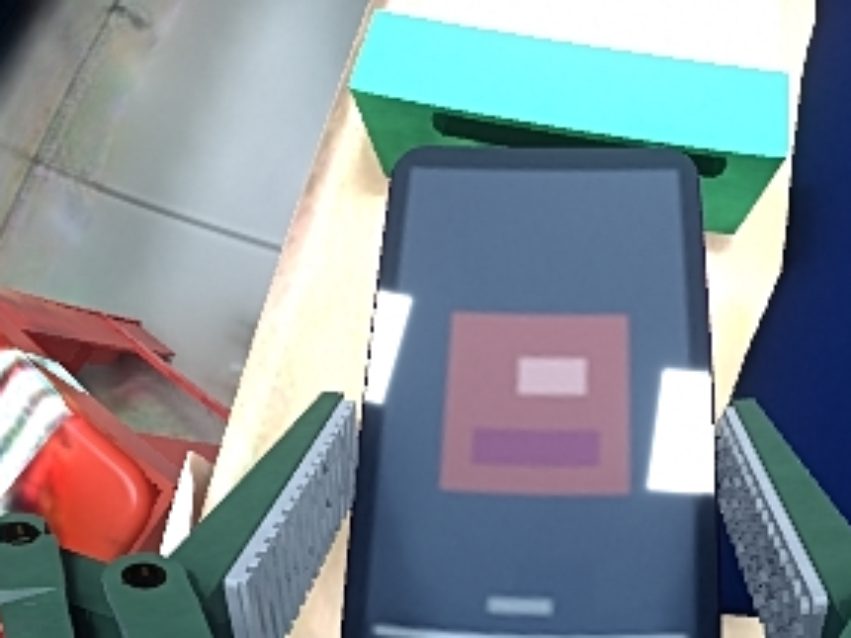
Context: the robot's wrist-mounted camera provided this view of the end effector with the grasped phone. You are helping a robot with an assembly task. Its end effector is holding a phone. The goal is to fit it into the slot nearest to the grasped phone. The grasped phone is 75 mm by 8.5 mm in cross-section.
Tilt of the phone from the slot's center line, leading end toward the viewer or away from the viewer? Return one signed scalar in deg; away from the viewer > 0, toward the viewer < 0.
3

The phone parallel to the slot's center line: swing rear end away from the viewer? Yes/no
yes

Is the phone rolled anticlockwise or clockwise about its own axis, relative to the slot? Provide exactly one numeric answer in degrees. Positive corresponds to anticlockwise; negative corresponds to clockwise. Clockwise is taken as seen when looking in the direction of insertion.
3

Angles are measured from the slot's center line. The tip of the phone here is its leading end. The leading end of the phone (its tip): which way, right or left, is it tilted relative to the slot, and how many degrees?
Left, 9°

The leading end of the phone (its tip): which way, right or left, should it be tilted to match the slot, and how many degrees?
Right, 9°

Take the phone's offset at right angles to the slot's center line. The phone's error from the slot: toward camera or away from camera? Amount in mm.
Toward camera, 14.6 mm.

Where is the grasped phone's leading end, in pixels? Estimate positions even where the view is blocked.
(545, 150)

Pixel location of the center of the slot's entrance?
(577, 148)

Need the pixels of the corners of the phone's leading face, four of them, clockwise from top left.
(409, 140), (681, 142), (677, 156), (414, 155)

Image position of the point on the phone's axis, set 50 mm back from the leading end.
(539, 347)

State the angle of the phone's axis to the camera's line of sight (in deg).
63°

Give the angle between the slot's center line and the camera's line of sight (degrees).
65°

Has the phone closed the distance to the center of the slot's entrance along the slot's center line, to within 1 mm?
no

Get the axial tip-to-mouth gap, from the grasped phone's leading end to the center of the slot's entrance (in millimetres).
9.1 mm

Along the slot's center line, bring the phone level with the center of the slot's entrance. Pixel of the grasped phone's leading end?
(551, 118)

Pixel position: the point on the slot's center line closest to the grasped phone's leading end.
(572, 178)

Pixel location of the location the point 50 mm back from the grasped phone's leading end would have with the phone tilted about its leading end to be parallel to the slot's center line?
(504, 345)

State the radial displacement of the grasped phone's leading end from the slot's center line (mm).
16.7 mm
